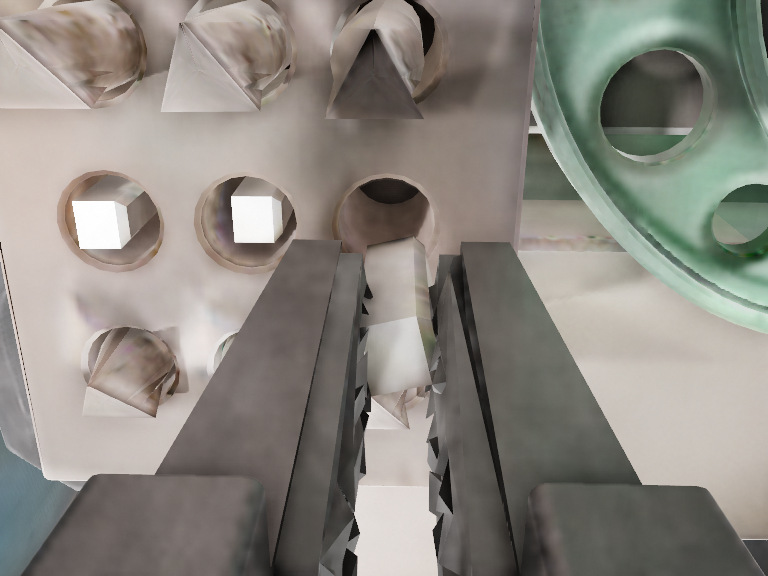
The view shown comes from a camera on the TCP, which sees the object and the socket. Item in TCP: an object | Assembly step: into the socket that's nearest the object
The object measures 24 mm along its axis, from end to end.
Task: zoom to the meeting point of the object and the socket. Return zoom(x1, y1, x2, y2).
zoom(180, 130, 530, 480)
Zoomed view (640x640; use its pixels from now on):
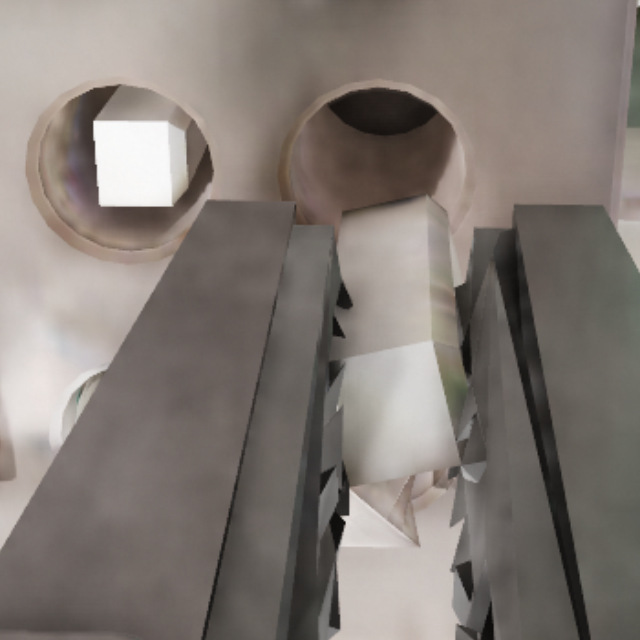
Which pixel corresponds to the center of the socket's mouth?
[377, 175]
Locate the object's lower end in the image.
[403, 248]
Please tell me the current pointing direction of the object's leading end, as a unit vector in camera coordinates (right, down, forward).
[0.03, -0.33, 0.94]
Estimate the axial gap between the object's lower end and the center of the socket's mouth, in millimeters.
12.0 mm
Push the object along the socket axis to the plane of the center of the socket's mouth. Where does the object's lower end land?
[404, 182]
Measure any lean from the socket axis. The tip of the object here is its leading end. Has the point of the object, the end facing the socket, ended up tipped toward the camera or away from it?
Away from it
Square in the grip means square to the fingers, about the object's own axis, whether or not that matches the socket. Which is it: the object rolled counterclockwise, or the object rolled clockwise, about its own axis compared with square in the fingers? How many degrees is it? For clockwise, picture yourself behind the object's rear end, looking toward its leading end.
Counterclockwise, 13.6°
